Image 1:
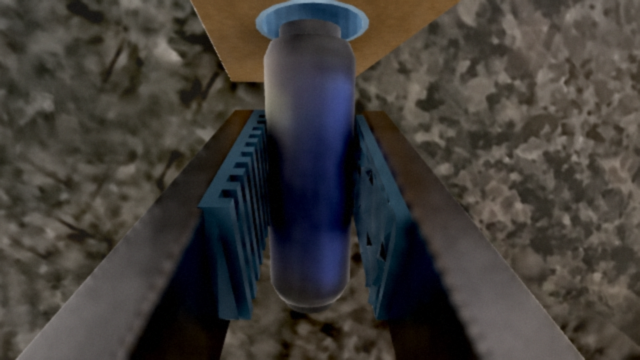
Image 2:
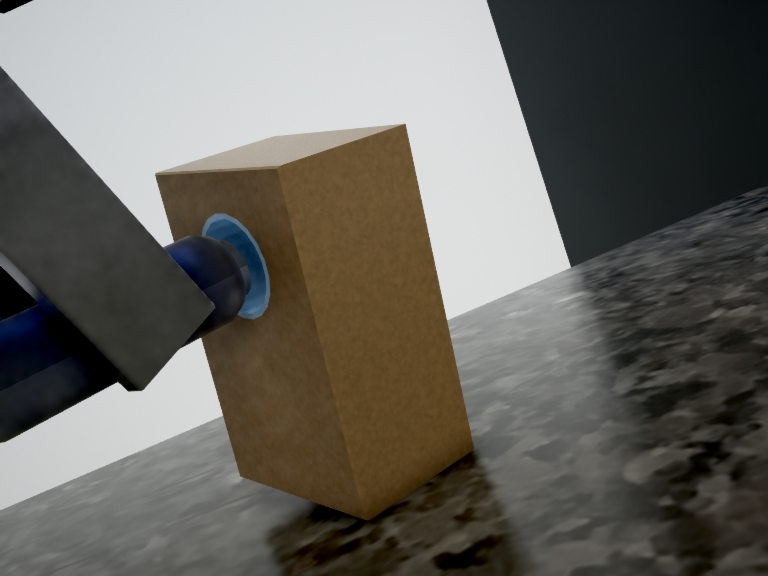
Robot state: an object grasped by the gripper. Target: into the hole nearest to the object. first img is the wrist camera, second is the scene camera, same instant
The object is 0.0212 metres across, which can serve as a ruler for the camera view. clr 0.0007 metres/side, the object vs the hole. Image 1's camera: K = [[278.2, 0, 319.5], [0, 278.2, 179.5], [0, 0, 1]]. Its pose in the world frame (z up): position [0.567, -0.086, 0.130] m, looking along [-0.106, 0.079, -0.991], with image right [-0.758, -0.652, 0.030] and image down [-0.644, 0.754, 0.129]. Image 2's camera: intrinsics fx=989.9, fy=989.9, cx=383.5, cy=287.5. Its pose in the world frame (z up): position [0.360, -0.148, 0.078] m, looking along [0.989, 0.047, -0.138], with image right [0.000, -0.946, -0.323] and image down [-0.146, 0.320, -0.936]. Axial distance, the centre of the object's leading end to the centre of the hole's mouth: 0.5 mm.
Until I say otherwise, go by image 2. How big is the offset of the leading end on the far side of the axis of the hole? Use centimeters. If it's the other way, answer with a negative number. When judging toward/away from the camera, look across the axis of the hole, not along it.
0.1

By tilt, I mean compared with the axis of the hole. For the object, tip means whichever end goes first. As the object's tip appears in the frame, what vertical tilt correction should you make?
Tip tilted down

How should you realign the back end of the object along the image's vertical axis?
Tilt it up

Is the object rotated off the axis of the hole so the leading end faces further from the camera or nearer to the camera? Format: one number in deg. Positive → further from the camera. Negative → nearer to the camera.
-1
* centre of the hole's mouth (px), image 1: (312, 27)
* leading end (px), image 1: (310, 30)
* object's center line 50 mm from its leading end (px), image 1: (310, 236)
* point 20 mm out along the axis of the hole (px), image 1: (313, 117)
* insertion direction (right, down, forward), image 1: [-0.01, -0.99, -0.13]
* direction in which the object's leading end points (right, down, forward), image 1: [0.01, -0.98, -0.20]
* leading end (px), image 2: (231, 268)
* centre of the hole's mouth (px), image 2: (234, 266)
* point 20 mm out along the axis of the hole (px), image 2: (159, 296)
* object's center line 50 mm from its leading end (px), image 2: (31, 366)
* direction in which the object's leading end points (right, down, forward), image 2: [0.70, -0.40, 0.60]
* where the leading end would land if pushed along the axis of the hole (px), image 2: (233, 267)
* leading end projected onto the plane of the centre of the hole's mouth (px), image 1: (310, 27)

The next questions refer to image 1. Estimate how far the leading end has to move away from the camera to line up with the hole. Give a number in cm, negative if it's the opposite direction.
0.0
